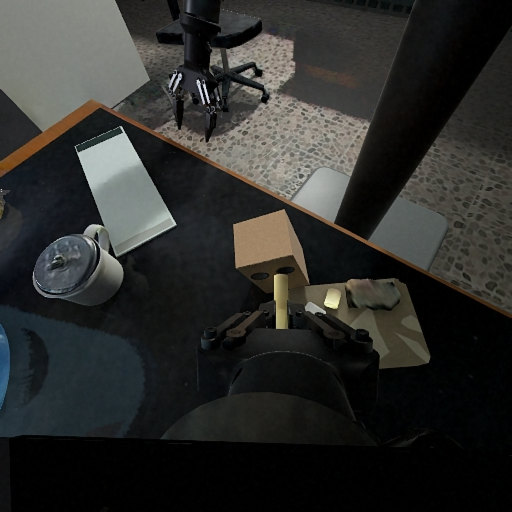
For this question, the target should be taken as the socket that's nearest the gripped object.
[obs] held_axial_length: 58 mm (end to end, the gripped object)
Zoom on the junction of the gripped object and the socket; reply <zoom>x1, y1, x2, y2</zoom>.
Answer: <zoom>220, 240, 320, 340</zoom>
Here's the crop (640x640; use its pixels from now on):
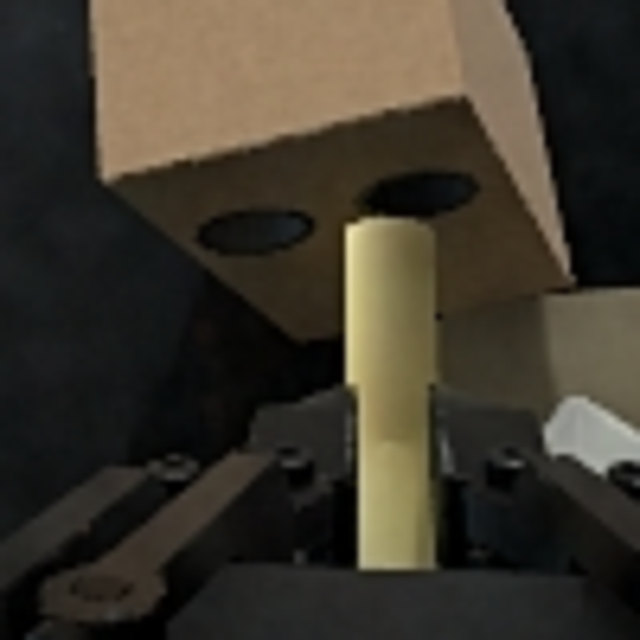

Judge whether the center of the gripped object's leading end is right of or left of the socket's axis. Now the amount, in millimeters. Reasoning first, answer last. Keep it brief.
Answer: Leading end at (388, 232), socket at (417, 196)
Gap along the axis ≈ 6.5 mm
Pushed straight in, it lands at (383, 194)
Its miss has a component of 33.0 px left
Scale that way ≈ 6.22 px/mm
Offset = 33.0 / 6.22 = 5.3 mm
Final answer: left, 5.3 mm

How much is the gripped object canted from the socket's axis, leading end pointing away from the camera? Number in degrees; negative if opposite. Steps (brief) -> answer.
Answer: If it were straight, the gripped object would be seen about 69° from end-on
It's seen about 71° from end-on
Its rear end leans 71 - 69 = 2° away from the camera, so its leading end points toward the camera
Final answer: -2

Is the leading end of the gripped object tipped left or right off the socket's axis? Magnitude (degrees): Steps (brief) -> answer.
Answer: Leading end at (388, 232)
50 mm back along its center line: (394, 557)
If it were straight, that would be at (436, 553)
The difference has a component of 41.6 px left
At about 6.91 px/mm, that's 41.6 / 6.91 = 6.0 mm
Its rear end leans asin(6.0 / 50) = 7° that way, so its leading end points right
Final answer: right, 7°
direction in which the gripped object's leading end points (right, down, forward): [0.03, -0.91, 0.40]
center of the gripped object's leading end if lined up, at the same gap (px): (422, 233)
